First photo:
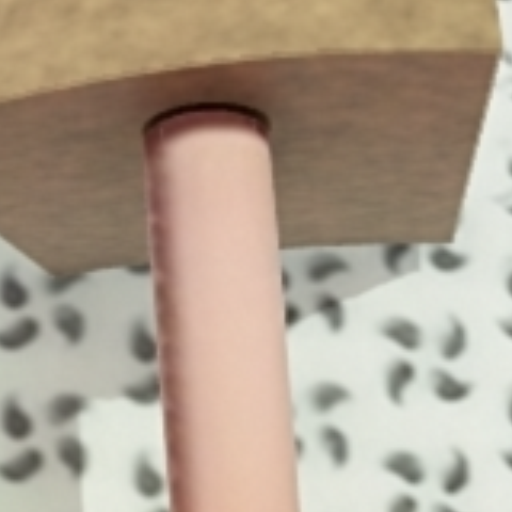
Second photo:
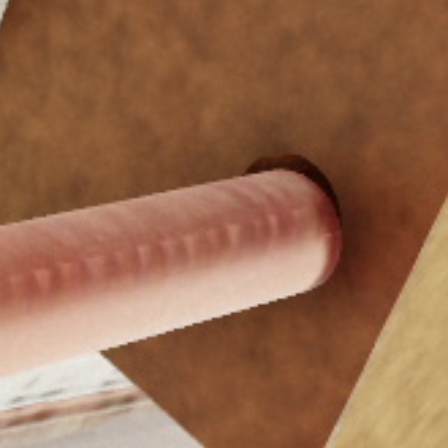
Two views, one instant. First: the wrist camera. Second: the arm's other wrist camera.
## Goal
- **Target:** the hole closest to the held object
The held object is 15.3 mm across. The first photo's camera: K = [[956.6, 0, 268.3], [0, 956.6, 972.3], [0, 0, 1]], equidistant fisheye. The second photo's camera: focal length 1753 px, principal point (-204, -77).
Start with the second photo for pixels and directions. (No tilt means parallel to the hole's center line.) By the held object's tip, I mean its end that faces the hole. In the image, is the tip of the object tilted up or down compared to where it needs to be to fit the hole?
up
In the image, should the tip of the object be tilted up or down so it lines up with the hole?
down
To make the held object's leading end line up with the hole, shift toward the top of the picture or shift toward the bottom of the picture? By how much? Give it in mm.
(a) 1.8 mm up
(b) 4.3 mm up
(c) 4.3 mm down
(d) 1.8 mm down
a
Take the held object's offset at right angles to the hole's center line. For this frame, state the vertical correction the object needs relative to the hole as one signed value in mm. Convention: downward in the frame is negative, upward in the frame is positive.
+1.8 mm
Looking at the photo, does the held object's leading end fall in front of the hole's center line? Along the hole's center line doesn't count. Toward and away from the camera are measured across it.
Yes
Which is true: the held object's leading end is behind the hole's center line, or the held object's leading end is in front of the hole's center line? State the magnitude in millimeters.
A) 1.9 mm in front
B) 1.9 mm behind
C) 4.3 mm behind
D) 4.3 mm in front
A
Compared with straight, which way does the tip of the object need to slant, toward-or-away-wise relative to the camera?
Toward the camera
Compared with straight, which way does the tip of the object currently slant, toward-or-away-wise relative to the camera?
Away from the camera
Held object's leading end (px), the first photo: (205, 139)
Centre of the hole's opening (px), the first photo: (206, 128)
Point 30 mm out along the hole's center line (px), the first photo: (218, 334)
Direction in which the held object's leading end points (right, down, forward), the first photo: [-0.07, -0.93, -0.36]
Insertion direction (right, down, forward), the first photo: [-0.06, -0.91, -0.42]
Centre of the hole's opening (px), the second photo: (285, 216)
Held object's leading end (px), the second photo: (286, 230)
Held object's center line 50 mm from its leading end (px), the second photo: (21, 295)
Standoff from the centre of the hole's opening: 2.9 mm
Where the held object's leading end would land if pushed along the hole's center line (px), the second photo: (300, 228)
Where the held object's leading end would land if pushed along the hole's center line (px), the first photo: (204, 120)
